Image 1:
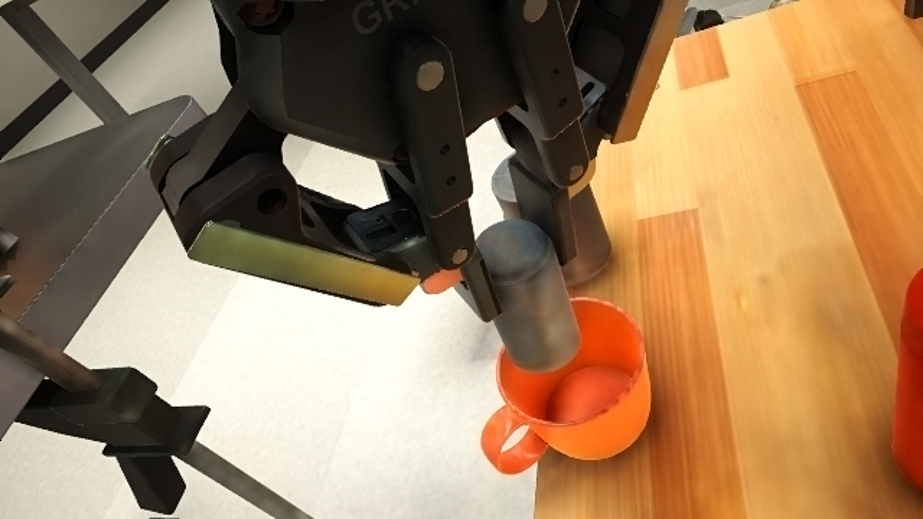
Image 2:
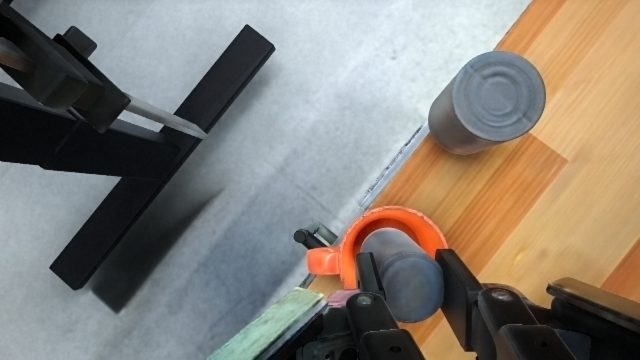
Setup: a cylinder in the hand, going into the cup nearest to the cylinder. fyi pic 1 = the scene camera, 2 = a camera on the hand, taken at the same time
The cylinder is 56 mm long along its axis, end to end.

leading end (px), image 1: (543, 342)
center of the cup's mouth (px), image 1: (566, 356)
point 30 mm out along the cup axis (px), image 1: (541, 308)
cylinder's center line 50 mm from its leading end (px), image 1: (510, 255)
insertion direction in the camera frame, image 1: [0.40, 0.66, 0.63]
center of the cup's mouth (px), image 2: (393, 261)
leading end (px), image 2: (387, 255)
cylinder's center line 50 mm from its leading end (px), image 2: (409, 286)
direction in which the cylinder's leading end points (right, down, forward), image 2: [0.00, -0.05, 1.00]
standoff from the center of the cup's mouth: 9.3 mm
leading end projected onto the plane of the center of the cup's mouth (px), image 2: (385, 252)
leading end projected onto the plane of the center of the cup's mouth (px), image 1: (551, 356)
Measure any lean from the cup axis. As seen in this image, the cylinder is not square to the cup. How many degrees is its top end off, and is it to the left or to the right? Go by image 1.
5 degrees, to the right
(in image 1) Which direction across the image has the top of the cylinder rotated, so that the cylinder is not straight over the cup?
Right
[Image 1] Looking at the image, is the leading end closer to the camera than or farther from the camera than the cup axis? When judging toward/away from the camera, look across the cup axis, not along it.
farther
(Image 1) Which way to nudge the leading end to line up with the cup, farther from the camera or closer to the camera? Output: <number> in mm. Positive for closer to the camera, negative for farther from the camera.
3.6
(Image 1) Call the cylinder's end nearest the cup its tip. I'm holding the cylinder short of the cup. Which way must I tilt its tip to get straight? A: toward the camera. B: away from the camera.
A
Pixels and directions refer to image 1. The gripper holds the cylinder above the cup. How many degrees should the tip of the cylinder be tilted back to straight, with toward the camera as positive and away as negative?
+5°
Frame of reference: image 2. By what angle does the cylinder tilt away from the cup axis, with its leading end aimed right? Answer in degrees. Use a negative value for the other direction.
-4
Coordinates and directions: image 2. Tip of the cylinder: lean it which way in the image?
Right
